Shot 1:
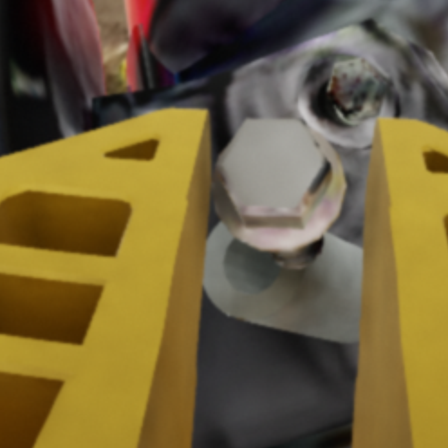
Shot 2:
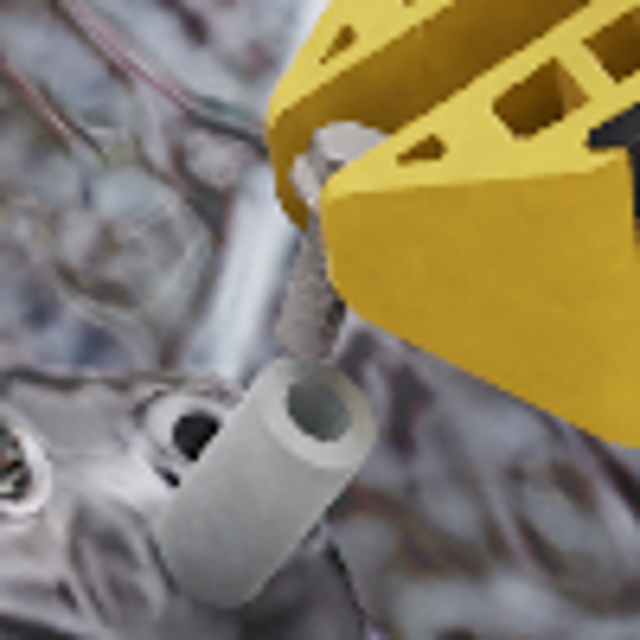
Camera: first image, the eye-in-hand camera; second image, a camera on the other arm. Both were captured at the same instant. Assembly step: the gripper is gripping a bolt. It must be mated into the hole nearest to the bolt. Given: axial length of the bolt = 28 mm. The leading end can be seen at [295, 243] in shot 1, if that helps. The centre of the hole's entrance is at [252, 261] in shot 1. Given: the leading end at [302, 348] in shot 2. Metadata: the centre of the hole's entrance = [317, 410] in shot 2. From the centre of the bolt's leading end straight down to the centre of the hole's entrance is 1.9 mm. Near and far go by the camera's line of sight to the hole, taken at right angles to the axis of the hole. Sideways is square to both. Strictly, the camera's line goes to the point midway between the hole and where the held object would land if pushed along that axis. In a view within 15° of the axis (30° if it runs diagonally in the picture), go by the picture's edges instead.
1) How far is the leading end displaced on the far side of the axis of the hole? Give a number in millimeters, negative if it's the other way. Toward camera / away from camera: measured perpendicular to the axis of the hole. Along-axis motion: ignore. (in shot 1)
-5.7
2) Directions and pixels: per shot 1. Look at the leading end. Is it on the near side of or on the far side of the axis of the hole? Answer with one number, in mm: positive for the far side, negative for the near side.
-5.7
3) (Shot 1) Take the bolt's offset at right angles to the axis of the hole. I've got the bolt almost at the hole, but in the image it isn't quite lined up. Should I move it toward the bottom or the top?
bottom
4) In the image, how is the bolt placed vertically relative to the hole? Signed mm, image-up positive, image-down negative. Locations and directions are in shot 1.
+4.2 mm
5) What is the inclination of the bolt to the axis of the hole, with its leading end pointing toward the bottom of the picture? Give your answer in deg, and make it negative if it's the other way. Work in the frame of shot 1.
12
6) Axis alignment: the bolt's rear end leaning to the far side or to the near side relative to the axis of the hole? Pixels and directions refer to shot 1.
near side
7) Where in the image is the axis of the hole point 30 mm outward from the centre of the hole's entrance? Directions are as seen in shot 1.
[113, 207]
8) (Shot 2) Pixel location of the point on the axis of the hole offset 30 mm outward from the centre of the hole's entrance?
[428, 263]
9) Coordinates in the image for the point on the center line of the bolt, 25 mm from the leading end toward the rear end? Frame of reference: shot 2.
[359, 163]
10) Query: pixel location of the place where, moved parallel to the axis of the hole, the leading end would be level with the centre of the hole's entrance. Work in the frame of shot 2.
[296, 357]
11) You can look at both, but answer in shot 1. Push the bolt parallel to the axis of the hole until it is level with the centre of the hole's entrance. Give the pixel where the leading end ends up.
[301, 246]
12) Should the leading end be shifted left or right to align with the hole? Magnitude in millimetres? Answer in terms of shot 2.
right, 5.5 mm
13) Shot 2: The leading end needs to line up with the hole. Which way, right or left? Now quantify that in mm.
right, 5.5 mm
